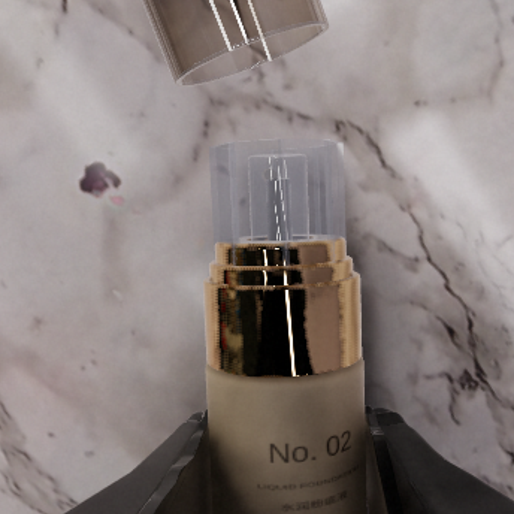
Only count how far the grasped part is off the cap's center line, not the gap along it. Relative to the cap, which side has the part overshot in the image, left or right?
Left
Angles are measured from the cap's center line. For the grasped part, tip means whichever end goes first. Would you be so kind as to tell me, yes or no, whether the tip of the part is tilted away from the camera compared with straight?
Yes
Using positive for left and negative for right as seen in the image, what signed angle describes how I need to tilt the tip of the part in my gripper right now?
19°
